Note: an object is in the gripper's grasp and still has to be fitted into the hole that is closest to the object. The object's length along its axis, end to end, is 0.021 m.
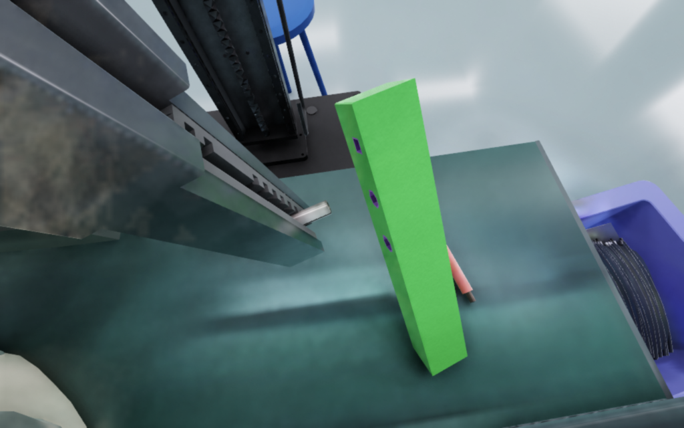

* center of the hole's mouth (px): (373, 199)
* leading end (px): (329, 206)
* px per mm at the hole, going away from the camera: 0.9
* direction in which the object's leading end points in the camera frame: [0.92, -0.39, -0.06]
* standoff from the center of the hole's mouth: 13.2 mm
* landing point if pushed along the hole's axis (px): (369, 188)
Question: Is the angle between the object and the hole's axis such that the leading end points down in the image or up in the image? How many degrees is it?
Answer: down, 1°
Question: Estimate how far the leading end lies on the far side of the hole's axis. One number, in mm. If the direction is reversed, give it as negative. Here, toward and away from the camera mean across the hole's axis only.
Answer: -1.0
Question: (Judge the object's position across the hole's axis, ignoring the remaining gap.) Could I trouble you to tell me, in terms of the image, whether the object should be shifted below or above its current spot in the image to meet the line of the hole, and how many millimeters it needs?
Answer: Below, 3.3 mm
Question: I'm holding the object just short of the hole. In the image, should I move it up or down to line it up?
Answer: down
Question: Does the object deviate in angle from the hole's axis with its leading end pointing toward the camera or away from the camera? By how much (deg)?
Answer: toward, 11°
